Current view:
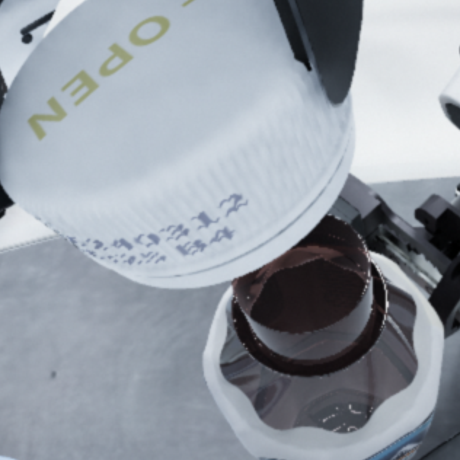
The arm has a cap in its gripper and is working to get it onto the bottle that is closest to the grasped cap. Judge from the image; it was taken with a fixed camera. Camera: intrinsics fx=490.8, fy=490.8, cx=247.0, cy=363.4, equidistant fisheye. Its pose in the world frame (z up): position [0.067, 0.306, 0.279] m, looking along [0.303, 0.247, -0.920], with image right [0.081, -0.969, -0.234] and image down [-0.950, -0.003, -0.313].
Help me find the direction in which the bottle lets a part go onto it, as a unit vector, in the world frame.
[0.00, 0.00, -1.00]

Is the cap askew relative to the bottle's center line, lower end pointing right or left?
right

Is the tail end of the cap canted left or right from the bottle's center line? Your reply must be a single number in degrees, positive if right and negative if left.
-6.7

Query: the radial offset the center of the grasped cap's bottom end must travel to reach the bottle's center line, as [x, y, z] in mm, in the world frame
[7.7, -3.6, 0.0]

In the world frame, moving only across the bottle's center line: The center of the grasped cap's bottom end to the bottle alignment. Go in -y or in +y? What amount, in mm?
4 mm -y

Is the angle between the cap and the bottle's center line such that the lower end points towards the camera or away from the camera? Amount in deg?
3.9° away

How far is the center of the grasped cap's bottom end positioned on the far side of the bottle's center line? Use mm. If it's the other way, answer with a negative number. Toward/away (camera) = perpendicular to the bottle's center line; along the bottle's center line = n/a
-6

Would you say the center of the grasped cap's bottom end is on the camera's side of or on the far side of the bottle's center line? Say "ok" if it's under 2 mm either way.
camera's side

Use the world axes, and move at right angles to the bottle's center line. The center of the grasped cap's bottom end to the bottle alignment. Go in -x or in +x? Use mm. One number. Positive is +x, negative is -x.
8

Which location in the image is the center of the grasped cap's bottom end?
[206, 151]

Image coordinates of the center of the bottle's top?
[299, 267]

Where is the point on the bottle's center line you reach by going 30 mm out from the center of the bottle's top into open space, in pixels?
[263, 146]

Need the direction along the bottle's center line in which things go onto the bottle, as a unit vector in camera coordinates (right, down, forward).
[0.23, 0.31, 0.92]

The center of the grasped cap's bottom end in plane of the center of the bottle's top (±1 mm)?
no

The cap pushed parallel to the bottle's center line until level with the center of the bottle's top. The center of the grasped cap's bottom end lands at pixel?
[276, 308]
